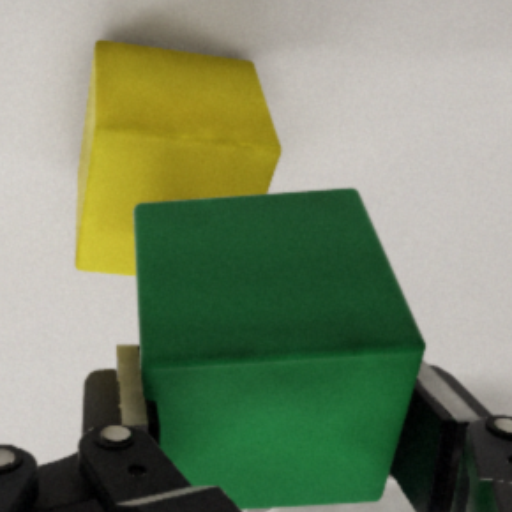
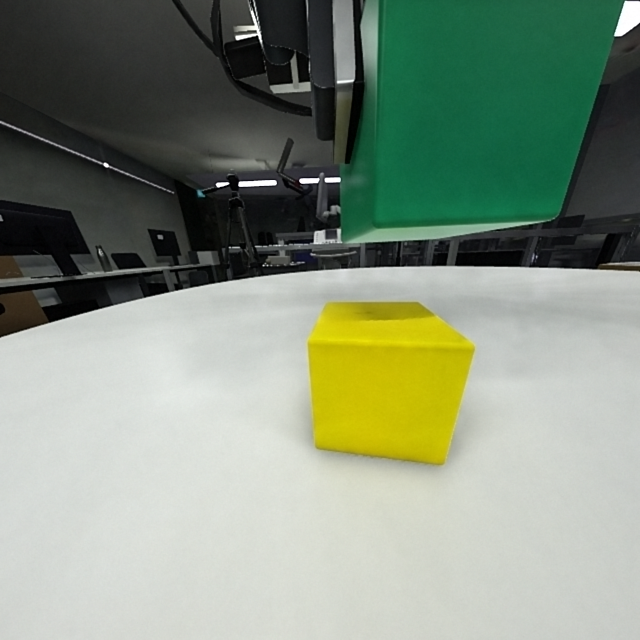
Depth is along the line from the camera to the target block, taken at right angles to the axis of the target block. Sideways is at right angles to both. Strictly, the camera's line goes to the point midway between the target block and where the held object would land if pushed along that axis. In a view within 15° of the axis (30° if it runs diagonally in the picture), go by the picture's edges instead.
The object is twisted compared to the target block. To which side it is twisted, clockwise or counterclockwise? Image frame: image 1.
Counterclockwise
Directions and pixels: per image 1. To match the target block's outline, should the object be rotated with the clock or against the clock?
with
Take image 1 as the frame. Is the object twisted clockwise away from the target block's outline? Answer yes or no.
No
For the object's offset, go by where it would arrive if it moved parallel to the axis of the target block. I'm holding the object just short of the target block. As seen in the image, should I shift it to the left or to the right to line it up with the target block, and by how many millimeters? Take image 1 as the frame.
To the left, 14.9 mm
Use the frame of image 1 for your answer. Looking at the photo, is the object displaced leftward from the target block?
No
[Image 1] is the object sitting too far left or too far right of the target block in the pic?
too far right
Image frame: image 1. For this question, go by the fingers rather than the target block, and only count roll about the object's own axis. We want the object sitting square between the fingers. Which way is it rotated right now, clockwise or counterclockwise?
Right now it's rotated counterclockwise, by 5.1°.
